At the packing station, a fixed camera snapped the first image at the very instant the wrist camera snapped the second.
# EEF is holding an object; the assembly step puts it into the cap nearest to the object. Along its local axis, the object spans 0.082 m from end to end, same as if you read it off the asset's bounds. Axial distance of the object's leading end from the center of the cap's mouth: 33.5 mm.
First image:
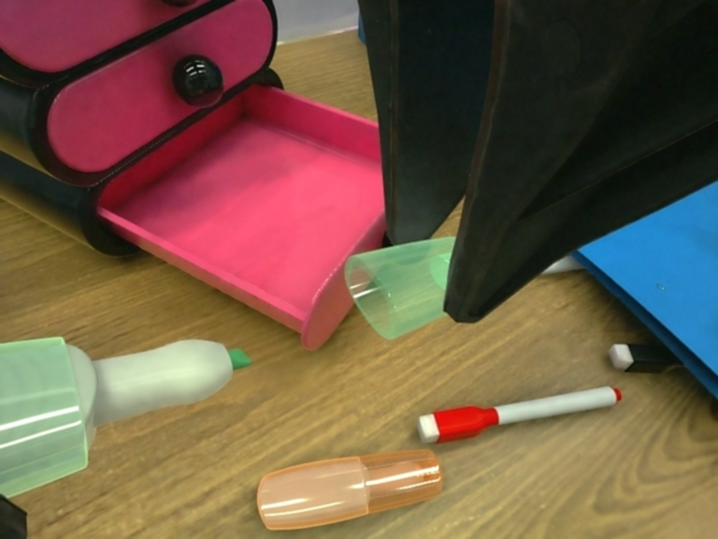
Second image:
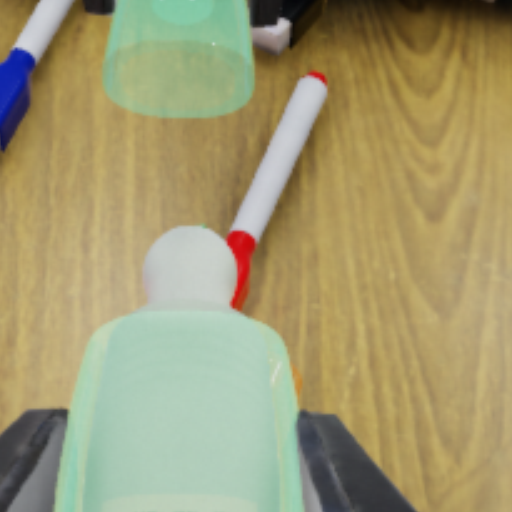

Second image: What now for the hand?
Swing the object's rear end 10° away from the viewer, pivoting on its leading end. Move the object 0.0032 m to the left and 0.0030 m toward the viewer. Then push it straight in.
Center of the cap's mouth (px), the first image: [369, 296]
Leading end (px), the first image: [248, 356]
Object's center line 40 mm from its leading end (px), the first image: [29, 409]
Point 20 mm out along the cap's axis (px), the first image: [298, 319]
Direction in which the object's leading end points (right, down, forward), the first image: [0.78, -0.11, 0.61]
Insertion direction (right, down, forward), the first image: [0.84, -0.24, 0.49]
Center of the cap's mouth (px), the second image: [178, 80]
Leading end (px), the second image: [192, 226]
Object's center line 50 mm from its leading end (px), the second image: [183, 443]
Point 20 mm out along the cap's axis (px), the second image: [174, 154]
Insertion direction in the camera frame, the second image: [-0.02, -0.71, 0.71]
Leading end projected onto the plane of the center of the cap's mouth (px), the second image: [197, 97]
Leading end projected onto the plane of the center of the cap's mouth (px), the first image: [372, 313]
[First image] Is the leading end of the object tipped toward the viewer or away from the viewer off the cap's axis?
Away
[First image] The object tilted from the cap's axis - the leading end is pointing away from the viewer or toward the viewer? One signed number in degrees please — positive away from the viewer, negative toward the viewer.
9
